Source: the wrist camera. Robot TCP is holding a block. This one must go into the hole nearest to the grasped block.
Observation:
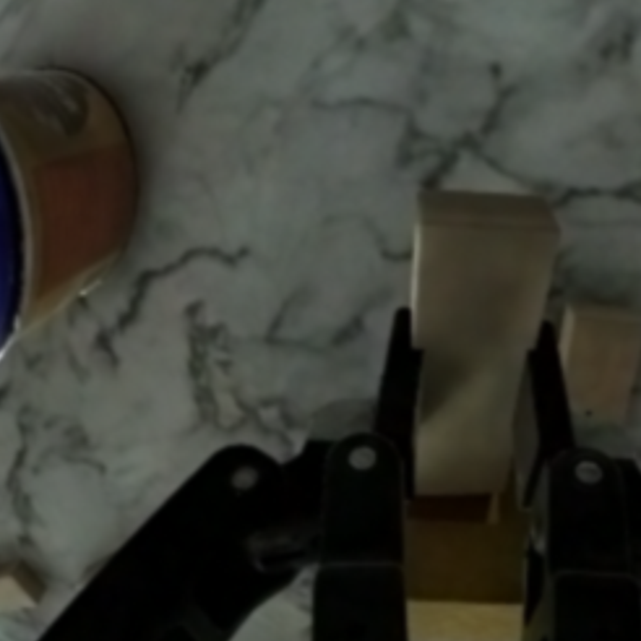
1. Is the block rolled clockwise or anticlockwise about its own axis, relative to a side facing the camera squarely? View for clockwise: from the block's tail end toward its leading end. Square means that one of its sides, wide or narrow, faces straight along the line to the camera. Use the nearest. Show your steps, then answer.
Across its leading end, its midline runs from [408, 474] to [500, 472]
Square to the camera, that would run from [408, 468] to [501, 478]
So it's rolled about 10° anticlockwise
=> Anticlockwise
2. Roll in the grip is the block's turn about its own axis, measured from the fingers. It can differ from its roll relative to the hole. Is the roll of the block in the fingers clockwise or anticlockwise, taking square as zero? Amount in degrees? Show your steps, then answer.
Across its leading end, its midline runs from [408, 474] to [500, 472]
Square in the fingers, that would run from [408, 470] to [501, 475]
So it's rolled about 6° anticlockwise
=> Anticlockwise, 6°
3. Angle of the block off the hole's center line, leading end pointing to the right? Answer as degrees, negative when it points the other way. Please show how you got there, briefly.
Leading end at [454, 473]
50 mm back along its center line: [472, 320]
If it were straight, that would be at [474, 326]
The difference has a component of 3.0 px to the left
At about 4.92 px/mm, that's 3.0 / 4.92 = 0.6 mm
Its tail end leans asin(0.6 / 50) = 1° that way, so its leading end points to the right
=> +1
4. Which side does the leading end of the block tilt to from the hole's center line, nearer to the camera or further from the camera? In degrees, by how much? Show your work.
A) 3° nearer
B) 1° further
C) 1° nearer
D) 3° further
If it were straight, the block would be seen about 36° from end-on
It's seen about 39° from end-on
Its tail end leans 39 - 36 = 3° further from the camera, so its leading end points nearer to the camera
=> A
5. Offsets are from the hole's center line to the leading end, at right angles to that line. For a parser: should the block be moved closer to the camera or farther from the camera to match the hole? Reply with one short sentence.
It should be moved closer to the camera.
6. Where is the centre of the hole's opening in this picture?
[450, 496]
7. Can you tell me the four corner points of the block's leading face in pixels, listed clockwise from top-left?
[407, 453], [496, 451], [504, 494], [409, 496]
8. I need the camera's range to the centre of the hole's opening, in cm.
15.5 cm
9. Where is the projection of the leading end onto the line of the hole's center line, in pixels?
[452, 482]
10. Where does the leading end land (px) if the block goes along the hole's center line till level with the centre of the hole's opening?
[452, 487]
